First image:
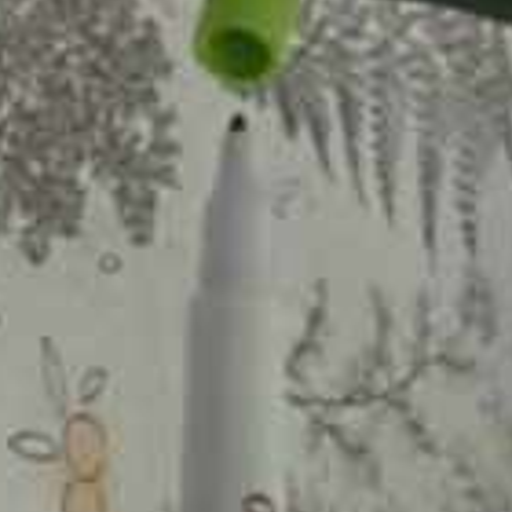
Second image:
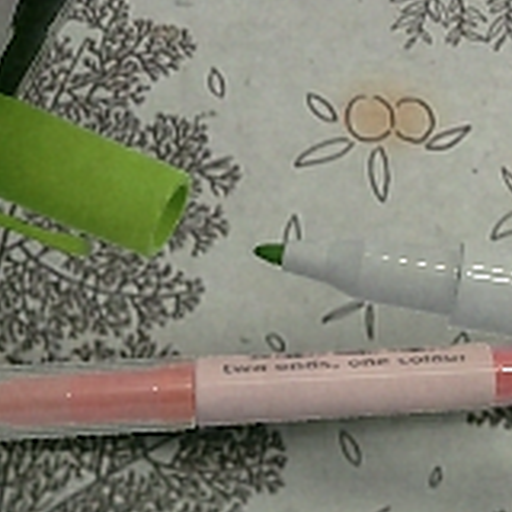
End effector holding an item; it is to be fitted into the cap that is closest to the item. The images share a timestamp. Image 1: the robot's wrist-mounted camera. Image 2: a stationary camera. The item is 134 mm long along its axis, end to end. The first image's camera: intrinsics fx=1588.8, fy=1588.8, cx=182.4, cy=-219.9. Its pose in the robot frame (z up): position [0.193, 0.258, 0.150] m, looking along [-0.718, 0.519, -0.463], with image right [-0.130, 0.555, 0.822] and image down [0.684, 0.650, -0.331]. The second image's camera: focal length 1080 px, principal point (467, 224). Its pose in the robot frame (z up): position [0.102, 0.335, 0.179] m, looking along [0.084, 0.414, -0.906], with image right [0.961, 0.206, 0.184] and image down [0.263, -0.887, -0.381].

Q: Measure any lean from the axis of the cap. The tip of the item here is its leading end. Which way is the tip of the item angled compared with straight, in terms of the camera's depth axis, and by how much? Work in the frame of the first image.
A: Toward the camera, 7.7°
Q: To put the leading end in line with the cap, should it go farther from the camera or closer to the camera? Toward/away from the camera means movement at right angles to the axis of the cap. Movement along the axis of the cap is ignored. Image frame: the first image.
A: Farther
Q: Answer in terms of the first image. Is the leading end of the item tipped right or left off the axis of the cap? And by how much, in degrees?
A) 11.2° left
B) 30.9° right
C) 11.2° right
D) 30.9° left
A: A
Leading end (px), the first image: (238, 111)
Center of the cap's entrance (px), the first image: (236, 53)
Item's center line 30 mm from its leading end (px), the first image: (234, 370)
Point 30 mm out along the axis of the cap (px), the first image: (183, 258)
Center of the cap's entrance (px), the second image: (169, 216)
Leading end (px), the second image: (253, 250)
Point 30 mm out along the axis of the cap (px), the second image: (403, 315)
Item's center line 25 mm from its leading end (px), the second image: (466, 286)
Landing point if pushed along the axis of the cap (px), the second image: (163, 212)
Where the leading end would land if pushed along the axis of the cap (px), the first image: (255, 41)
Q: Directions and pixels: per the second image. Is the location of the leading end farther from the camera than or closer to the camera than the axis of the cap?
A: Closer
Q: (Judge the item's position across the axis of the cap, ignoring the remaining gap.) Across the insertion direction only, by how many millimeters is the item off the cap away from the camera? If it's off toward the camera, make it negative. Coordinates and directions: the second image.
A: -3 mm
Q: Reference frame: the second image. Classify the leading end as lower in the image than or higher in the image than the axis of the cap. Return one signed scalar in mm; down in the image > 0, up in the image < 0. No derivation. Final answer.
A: 0
